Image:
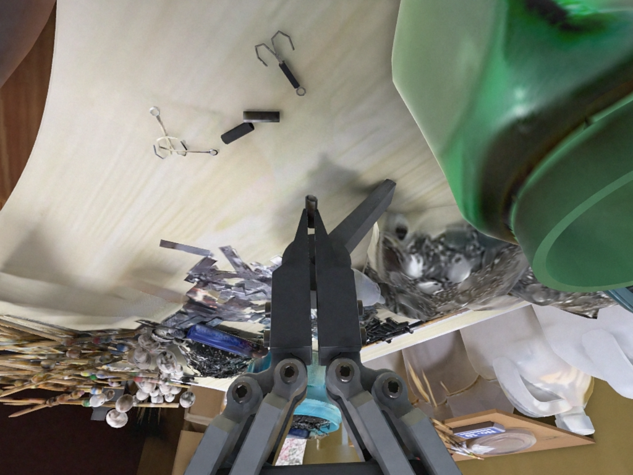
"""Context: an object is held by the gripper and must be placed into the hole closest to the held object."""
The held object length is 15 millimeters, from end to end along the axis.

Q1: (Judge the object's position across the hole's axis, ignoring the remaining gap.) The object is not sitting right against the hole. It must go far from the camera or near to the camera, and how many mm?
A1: Near to the camera, by 6 mm.

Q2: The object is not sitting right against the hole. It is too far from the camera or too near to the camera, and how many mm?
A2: Too far from the camera, by 6 mm.

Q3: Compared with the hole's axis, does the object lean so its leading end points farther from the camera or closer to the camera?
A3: closer

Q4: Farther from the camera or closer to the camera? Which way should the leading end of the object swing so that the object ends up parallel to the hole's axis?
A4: farther

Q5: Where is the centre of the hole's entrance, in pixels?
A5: (316, 260)

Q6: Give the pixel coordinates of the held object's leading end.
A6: (310, 224)

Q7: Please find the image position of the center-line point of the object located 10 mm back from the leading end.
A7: (311, 207)

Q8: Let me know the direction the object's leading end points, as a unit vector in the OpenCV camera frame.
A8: [-0.03, 0.69, 0.72]

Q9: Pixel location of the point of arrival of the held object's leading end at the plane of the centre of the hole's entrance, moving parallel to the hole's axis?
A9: (310, 250)
